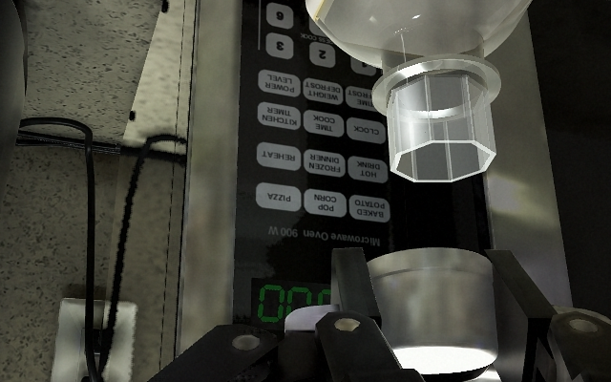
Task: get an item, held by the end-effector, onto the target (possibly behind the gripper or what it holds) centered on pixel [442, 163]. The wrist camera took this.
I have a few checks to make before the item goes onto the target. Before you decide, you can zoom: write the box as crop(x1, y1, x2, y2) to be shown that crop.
crop(250, 72, 560, 382)
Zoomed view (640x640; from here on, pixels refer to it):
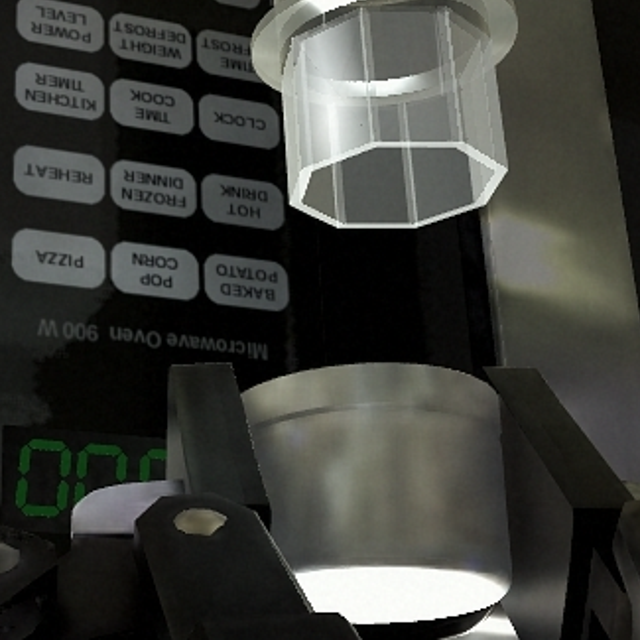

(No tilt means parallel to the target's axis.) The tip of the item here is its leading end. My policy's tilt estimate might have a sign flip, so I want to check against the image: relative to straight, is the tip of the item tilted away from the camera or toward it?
The tip is tilted away from the camera.

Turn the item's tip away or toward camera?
toward

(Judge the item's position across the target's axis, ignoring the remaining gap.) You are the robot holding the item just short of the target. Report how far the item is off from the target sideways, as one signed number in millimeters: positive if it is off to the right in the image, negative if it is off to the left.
-6.4 mm

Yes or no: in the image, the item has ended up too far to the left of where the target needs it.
Yes
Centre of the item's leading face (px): (359, 411)
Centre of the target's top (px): (395, 188)
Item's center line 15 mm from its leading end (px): (368, 538)
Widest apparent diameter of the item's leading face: 277 px
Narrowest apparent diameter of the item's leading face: 91 px
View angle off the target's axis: 66 degrees
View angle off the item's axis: 71 degrees

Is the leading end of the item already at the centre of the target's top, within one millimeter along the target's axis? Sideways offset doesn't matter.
No
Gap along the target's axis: 26.9 mm
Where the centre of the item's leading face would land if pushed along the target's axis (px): (343, 198)
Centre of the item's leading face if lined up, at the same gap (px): (415, 403)
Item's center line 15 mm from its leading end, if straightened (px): (368, 541)
